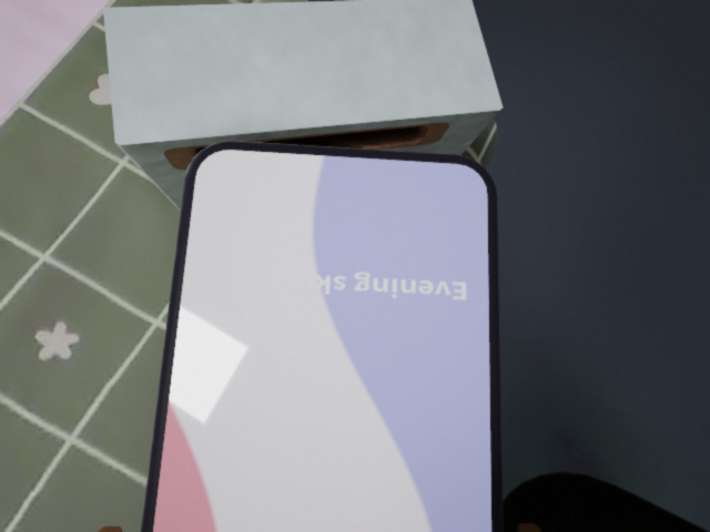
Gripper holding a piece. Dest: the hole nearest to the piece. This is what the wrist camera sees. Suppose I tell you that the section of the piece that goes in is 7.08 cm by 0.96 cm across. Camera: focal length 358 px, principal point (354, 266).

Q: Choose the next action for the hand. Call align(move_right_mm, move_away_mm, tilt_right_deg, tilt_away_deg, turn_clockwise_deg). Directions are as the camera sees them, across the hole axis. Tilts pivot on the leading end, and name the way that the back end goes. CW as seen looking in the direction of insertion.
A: align(-7.3, 23.4, 14, 0, 6)
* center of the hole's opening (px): (316, 145)
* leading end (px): (345, 153)
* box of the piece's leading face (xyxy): [214, 136, 470, 168]
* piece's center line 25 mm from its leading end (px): (340, 256)
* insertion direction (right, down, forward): [-0.19, -0.97, 0.16]
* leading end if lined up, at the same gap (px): (325, 194)
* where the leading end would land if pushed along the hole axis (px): (333, 93)
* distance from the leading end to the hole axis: 24.5 mm
